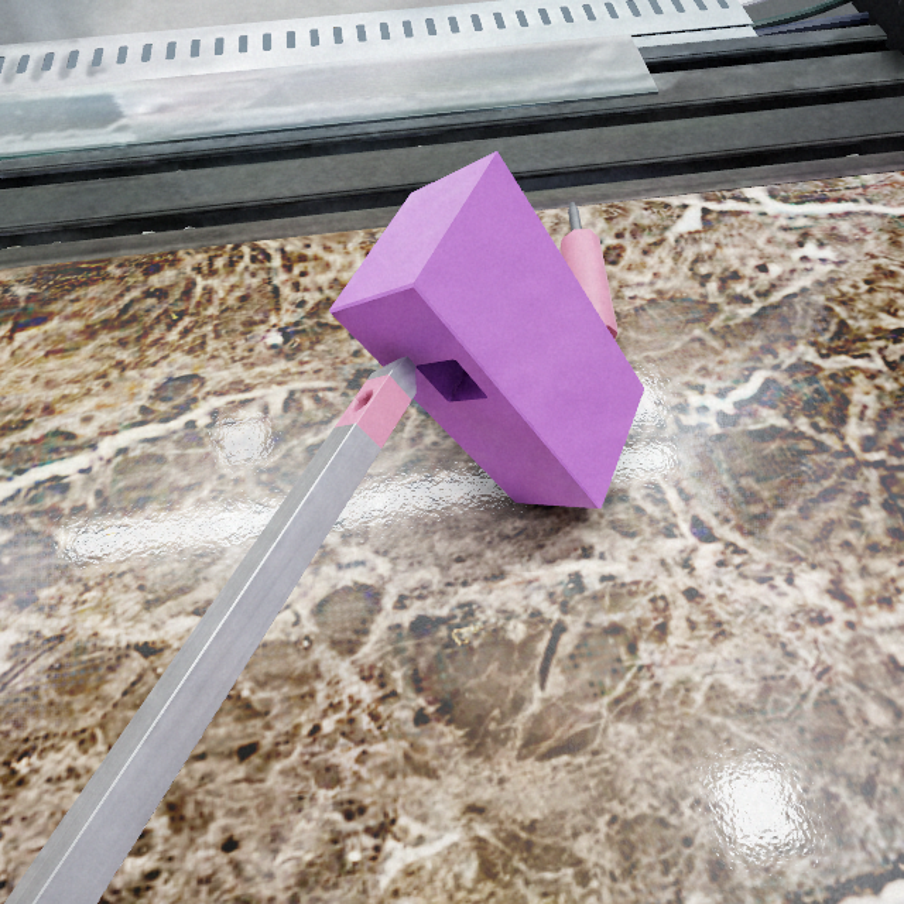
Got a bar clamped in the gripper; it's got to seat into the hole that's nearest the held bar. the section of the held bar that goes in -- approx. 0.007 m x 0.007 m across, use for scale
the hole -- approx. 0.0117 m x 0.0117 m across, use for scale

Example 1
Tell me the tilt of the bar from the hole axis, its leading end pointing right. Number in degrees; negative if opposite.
2
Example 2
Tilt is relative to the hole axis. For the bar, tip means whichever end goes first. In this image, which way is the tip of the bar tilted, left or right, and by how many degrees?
Right, 2 degrees
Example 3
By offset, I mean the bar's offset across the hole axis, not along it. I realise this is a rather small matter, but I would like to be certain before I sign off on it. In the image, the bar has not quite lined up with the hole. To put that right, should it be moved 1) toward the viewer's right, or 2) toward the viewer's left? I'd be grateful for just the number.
1
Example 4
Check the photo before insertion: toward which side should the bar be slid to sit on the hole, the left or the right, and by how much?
The right, 9.4 mm
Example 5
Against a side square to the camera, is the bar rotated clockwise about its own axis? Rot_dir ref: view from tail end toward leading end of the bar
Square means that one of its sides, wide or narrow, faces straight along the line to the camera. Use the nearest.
yes
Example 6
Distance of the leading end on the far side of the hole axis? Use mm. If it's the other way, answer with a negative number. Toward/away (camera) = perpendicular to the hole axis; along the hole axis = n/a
-2.1
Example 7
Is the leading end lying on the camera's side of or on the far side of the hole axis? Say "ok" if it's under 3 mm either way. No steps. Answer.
ok
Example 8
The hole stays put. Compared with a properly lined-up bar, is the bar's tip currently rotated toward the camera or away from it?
The tip is rotated 5° away from the camera.
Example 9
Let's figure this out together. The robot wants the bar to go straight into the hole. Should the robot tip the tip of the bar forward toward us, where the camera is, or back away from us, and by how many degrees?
Forward toward us, 5 degrees.
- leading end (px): (408, 361)
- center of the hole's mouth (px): (451, 381)
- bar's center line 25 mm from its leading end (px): (343, 459)
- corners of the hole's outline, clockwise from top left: (414, 365), (454, 358), (488, 398), (448, 402)
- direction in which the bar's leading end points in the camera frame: [0.42, -0.76, 0.50]
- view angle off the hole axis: 60 deg
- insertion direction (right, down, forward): [0.41, -0.81, 0.41]
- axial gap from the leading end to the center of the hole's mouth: 2.2 mm
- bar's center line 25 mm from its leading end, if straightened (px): (345, 466)
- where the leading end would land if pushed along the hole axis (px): (413, 353)
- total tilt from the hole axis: 6 deg
